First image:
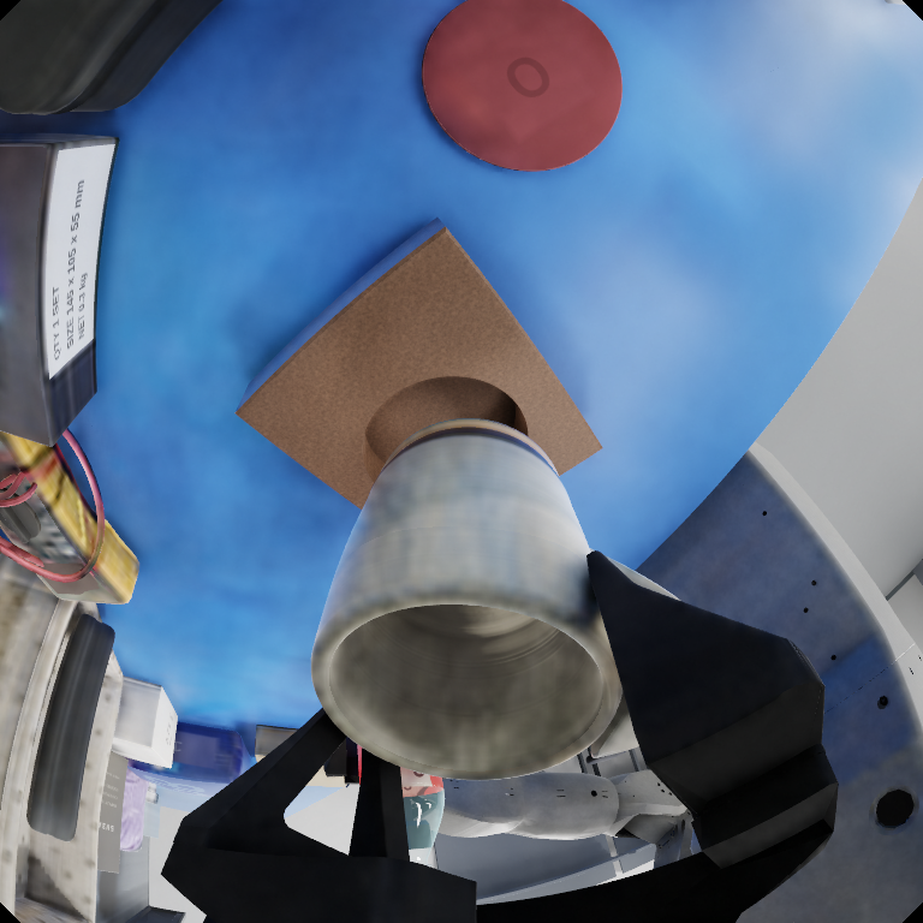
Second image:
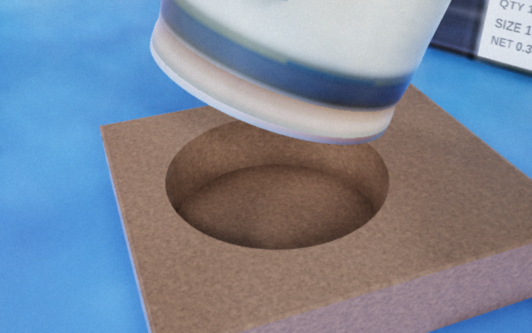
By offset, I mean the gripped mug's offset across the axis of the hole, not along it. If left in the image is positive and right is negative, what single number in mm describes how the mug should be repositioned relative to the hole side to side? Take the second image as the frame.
-1.5 mm

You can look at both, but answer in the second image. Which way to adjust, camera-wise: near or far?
Far.

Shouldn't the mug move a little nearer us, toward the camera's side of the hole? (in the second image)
No

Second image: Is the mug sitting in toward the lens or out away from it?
in

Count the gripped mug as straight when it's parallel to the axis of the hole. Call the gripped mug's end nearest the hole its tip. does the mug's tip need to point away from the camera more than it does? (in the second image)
yes

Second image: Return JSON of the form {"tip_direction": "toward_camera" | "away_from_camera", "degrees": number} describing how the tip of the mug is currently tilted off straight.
{"tip_direction": "toward_camera", "degrees": 6}

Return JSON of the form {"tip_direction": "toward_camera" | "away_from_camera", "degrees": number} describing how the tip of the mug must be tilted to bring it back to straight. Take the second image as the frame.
{"tip_direction": "away_from_camera", "degrees": 6}

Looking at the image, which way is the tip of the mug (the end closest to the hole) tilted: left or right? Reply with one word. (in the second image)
left

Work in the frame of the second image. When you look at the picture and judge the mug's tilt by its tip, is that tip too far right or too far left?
The tip is too far left.
